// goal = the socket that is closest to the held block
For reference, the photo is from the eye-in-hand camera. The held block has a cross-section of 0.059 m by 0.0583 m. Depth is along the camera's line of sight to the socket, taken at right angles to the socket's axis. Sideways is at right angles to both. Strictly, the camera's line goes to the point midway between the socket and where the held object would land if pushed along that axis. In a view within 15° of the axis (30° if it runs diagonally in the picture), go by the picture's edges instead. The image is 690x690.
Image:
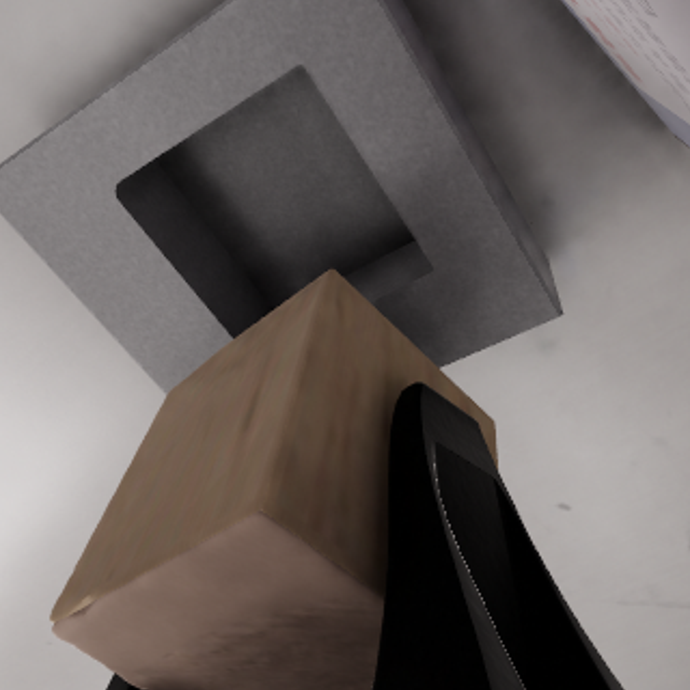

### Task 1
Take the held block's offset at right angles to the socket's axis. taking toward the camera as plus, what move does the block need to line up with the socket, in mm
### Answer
+29.1 mm
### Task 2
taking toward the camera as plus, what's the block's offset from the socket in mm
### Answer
-29.1 mm
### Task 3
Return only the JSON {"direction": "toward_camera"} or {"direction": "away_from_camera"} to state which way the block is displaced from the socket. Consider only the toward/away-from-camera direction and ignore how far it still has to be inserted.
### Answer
{"direction": "away_from_camera"}
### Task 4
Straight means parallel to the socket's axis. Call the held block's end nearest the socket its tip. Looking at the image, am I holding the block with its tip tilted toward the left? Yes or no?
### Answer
Yes
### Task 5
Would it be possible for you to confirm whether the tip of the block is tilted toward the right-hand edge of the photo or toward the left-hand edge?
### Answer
It is tilted toward the left-hand edge.
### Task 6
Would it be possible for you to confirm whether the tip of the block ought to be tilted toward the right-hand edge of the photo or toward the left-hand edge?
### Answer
It ought to be tilted toward the right-hand edge.
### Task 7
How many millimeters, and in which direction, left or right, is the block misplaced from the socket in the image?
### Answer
29.5 mm, right
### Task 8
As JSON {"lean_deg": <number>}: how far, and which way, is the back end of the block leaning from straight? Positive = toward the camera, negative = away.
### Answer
{"lean_deg": -5}
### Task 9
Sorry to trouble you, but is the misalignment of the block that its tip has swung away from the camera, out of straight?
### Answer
No
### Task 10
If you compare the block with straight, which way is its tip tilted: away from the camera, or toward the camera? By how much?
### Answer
Toward the camera, 5 degrees
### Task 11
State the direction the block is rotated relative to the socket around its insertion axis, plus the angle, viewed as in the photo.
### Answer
counterclockwise, 9°
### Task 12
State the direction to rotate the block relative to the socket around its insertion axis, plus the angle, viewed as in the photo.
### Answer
clockwise, 9°
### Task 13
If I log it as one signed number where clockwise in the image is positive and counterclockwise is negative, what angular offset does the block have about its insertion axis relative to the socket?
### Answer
-9°
